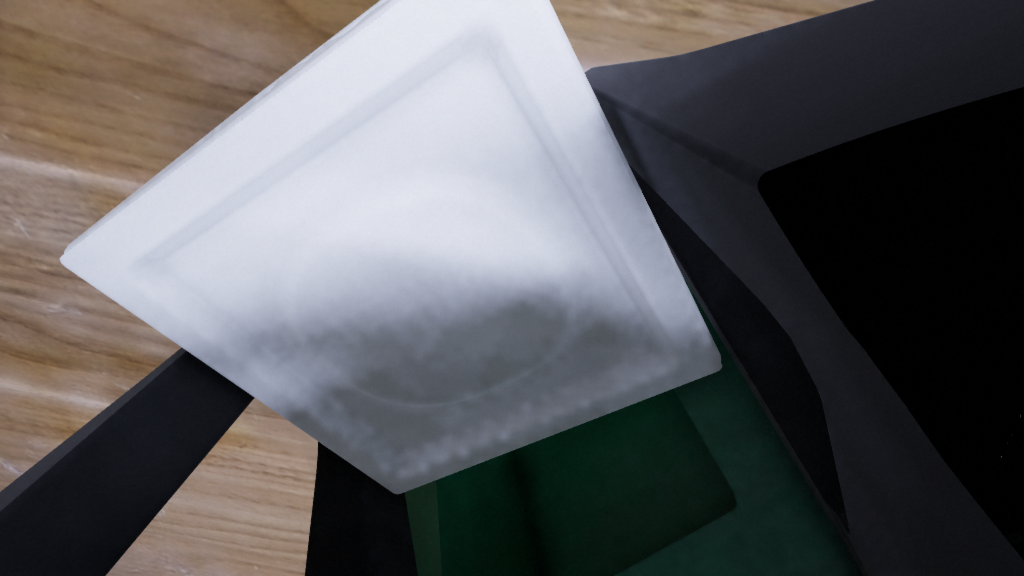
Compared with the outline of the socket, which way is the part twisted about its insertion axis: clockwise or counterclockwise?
It's twisted clockwise.
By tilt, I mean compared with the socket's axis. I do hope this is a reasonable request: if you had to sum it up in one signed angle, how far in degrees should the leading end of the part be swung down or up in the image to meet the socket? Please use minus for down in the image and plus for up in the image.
+11°
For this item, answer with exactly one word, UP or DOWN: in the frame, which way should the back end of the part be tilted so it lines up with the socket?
DOWN
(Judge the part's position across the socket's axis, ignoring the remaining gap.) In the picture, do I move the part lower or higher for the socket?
Move it lower in the picture.
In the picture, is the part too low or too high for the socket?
It's too high in the picture.
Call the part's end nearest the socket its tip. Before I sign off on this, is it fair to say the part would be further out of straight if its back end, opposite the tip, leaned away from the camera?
No
